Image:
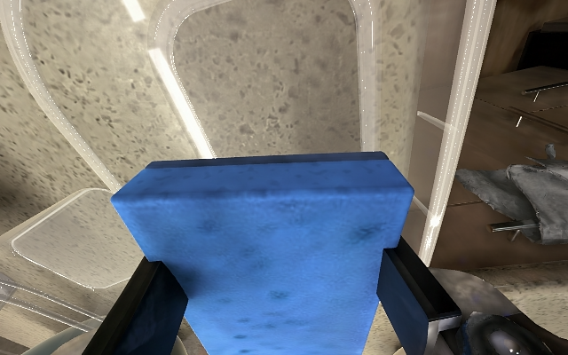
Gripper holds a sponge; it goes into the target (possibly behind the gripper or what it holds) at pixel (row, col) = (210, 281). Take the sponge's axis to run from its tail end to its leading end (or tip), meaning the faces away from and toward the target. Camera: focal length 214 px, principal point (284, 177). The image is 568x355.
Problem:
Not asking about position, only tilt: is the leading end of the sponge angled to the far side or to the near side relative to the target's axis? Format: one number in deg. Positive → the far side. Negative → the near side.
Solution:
3
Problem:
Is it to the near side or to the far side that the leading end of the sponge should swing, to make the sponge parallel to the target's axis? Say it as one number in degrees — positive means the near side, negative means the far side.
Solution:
3
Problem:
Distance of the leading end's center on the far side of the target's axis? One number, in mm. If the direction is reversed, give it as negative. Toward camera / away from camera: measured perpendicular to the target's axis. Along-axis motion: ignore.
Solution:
24.9
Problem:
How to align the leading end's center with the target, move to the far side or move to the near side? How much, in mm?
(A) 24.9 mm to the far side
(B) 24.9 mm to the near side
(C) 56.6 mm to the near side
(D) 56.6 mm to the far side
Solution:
B
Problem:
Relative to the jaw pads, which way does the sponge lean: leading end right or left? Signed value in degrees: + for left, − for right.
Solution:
-8
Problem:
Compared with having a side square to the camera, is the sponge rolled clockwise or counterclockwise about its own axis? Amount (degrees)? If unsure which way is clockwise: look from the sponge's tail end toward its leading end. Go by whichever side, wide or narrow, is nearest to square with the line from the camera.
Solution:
7 degrees counterclockwise
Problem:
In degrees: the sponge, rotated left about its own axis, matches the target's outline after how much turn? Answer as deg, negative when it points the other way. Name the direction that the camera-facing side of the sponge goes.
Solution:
10
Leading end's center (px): (277, 266)
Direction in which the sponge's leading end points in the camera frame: [0.04, -0.54, 0.84]
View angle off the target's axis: 44 degrees
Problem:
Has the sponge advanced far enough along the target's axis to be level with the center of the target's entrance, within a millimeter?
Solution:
No
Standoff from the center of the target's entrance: 9.4 mm
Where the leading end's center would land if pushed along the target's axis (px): (278, 248)
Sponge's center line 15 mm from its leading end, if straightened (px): (275, 301)
